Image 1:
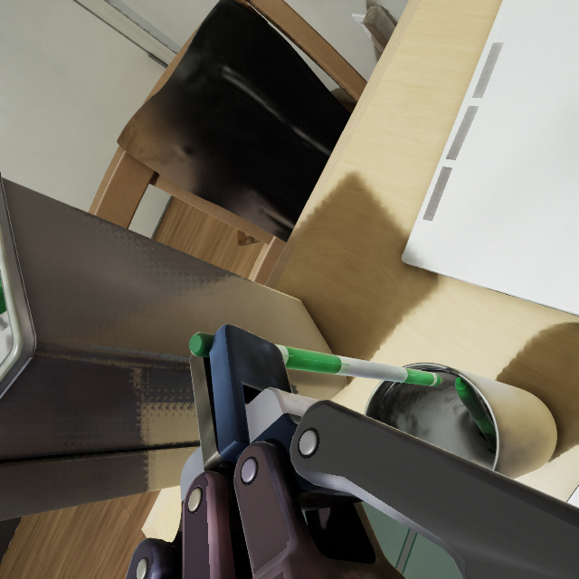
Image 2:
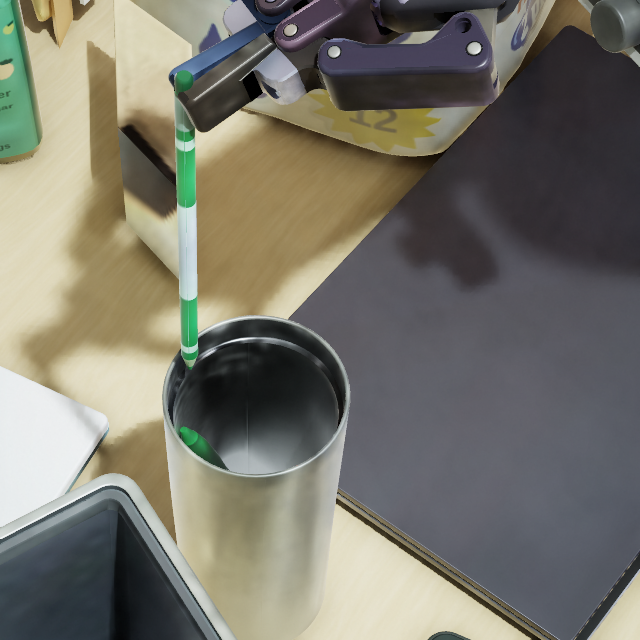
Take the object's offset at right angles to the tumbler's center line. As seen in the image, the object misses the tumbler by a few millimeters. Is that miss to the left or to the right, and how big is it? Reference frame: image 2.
To the left, 27.7 mm

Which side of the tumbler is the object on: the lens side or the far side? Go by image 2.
the far side

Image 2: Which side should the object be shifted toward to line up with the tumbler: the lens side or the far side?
the lens side

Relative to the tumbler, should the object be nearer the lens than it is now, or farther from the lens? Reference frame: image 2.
Nearer
